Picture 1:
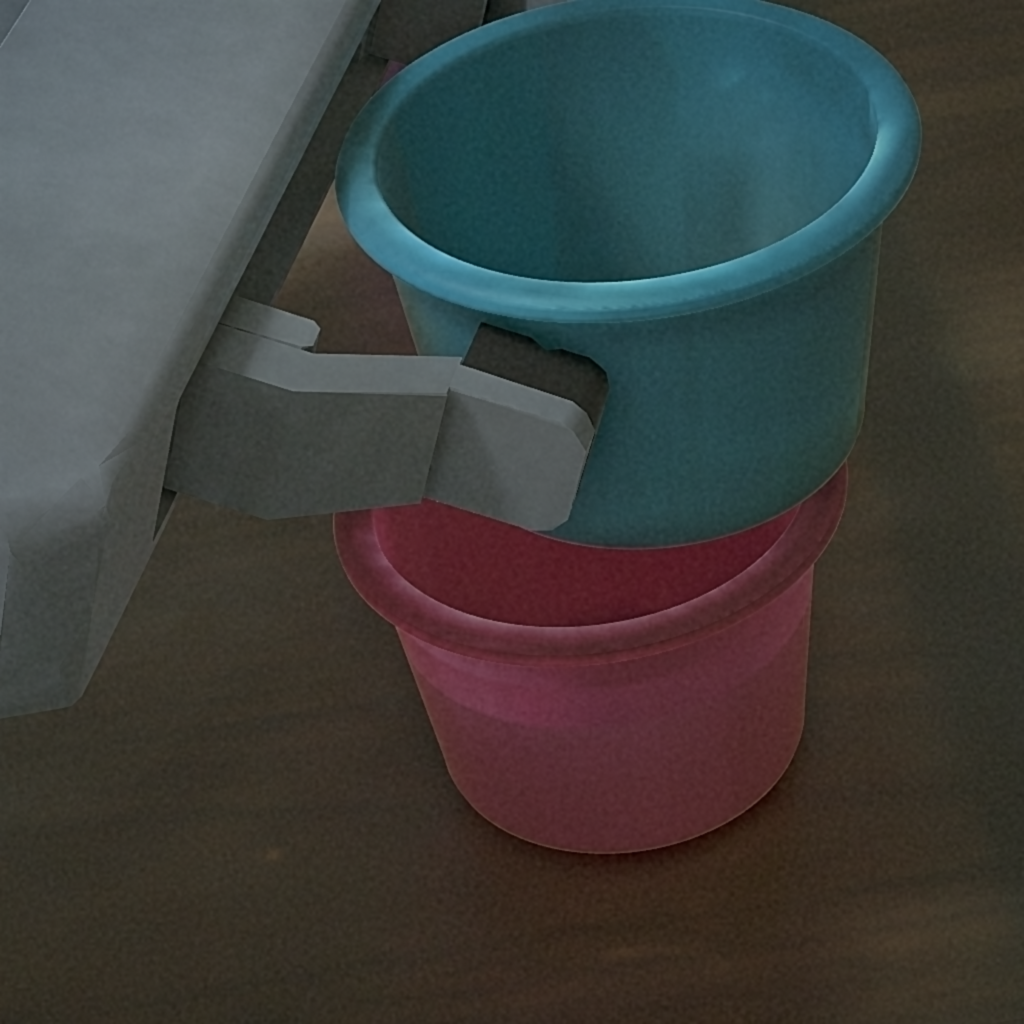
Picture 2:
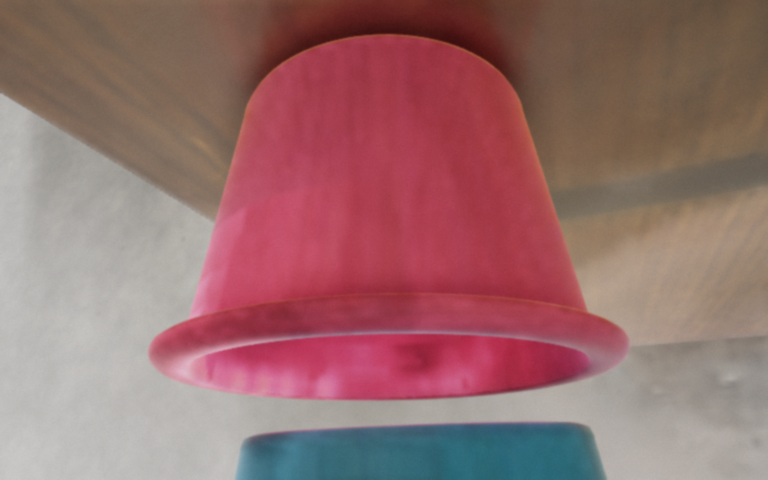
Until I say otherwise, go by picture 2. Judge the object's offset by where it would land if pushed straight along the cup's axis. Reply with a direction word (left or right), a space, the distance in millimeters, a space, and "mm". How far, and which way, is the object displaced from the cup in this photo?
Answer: right 4 mm
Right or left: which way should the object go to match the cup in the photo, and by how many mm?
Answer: Left, 4 mm
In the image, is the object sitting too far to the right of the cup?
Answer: Yes
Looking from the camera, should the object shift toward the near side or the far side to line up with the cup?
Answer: Near side
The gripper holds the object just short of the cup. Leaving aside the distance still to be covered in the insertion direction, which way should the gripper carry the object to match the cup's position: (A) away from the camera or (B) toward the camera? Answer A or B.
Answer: B
